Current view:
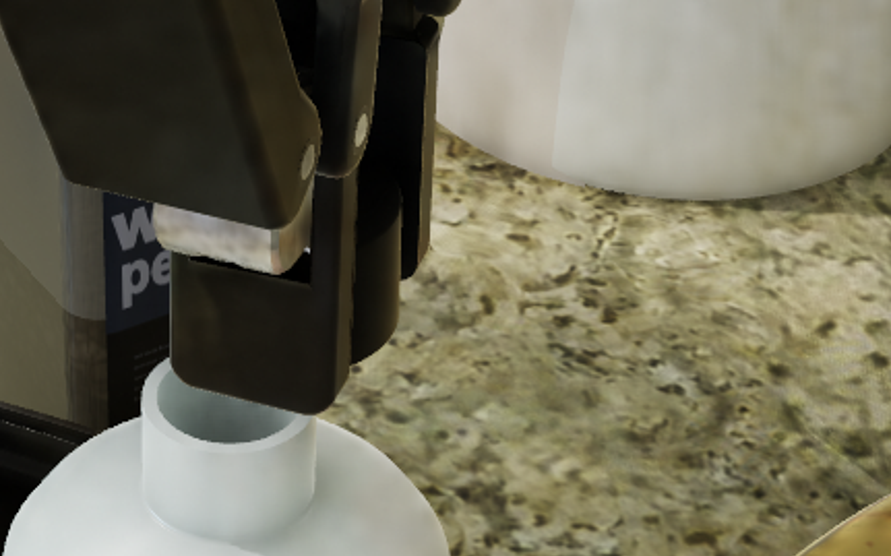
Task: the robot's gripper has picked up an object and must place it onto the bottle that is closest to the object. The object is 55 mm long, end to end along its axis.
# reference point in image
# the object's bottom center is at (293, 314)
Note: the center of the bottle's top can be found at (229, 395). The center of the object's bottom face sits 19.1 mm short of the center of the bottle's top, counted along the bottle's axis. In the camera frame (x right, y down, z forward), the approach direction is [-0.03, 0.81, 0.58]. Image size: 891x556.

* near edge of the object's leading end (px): (294, 379)
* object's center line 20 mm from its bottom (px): (294, 187)
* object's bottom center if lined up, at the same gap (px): (230, 283)
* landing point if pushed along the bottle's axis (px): (291, 426)
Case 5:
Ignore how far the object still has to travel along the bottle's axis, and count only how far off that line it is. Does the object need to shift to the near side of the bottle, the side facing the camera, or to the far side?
far
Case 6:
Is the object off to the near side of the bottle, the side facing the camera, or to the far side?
near
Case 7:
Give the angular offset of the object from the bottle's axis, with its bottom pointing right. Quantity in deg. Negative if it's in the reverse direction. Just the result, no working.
1
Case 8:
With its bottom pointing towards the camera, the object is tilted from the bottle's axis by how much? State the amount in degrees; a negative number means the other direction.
1
